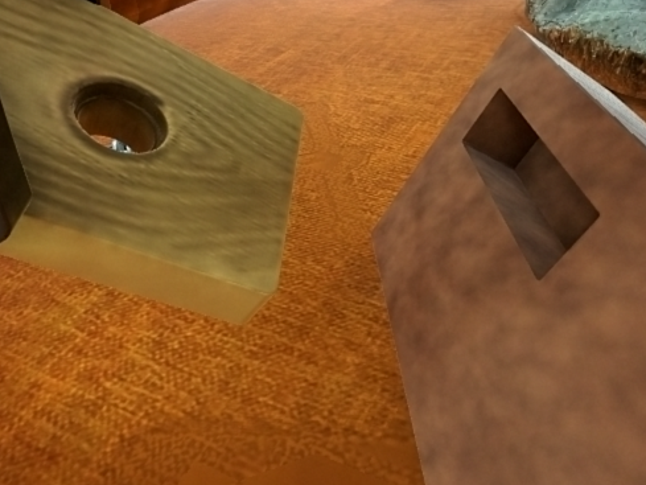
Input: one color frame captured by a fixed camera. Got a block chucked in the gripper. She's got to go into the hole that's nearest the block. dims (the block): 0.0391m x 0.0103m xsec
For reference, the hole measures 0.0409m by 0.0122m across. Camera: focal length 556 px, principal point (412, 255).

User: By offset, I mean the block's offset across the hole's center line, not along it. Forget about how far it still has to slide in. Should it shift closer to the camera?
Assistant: Yes
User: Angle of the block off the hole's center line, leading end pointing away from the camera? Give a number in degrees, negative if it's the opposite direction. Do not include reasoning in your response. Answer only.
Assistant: 0.6
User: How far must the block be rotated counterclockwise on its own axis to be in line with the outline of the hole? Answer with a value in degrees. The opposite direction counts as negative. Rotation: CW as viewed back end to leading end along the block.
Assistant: 17.0
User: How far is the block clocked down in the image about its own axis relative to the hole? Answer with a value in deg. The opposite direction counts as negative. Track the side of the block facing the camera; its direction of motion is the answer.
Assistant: 17.0
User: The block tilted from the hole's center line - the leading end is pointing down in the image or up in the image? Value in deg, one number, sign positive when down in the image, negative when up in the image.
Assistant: 1.2
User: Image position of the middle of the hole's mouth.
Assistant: (516, 170)
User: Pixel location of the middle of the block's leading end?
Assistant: (279, 209)
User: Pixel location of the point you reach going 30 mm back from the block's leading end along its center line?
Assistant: (75, 124)
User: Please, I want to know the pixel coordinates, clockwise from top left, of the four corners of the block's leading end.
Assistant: (306, 110), (277, 297), (246, 328), (280, 146)
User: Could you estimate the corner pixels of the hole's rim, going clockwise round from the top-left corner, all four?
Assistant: (500, 86), (601, 215), (538, 282), (461, 141)
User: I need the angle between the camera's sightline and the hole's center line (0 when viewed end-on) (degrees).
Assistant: 56.2°
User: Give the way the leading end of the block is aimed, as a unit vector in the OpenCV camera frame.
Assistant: [0.81, 0.34, 0.48]
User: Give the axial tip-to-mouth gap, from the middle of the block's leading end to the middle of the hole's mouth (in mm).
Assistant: 28 mm
